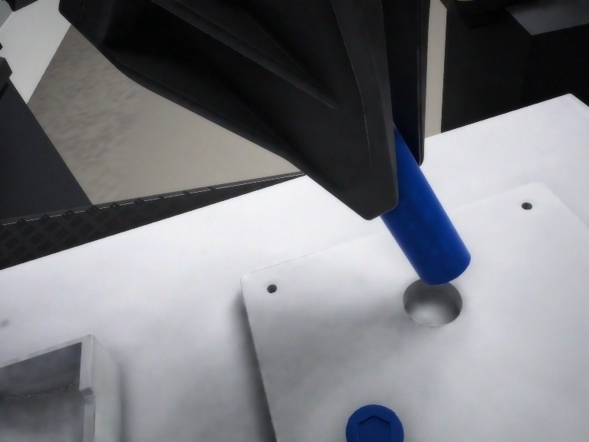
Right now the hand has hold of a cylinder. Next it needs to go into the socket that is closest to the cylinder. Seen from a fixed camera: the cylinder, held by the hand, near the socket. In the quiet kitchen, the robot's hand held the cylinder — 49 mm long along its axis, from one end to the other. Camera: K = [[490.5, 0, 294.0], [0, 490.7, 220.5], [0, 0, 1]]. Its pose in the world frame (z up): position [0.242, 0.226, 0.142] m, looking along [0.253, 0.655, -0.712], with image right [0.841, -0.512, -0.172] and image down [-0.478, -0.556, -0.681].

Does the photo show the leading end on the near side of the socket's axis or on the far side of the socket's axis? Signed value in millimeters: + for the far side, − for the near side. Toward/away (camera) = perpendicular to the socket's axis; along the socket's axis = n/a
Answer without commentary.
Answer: 6.1

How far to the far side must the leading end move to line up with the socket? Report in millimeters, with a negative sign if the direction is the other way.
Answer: -6.1

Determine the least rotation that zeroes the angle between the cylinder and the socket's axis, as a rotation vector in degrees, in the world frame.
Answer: [28, 12, 0]

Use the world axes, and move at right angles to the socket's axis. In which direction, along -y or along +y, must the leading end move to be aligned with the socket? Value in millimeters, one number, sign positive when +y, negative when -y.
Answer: -2.1

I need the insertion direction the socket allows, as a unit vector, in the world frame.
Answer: [0.00, 0.00, -1.00]

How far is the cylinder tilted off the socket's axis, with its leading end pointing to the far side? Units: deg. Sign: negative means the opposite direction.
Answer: -11.9

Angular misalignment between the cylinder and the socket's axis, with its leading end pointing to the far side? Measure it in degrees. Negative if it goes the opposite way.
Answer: -11.9

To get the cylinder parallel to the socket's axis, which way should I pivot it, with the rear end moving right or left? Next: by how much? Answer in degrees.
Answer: Right, 28.0°

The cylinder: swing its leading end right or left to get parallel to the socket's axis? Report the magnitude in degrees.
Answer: Left, 28.0°

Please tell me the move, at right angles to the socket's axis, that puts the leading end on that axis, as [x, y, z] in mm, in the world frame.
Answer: [-6.5, -2.1, 0.0]

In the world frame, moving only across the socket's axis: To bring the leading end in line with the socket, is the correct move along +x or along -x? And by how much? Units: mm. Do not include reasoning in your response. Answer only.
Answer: -x, 6.5 mm
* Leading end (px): [445, 266]
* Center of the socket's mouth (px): [432, 300]
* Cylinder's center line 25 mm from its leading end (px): [404, 201]
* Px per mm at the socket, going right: 3.5
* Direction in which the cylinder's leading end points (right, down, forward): [0.55, 0.75, 0.36]
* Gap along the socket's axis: 9.2 mm
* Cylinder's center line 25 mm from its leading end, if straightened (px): [449, 206]
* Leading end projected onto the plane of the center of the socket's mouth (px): [443, 285]
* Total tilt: 30.2°
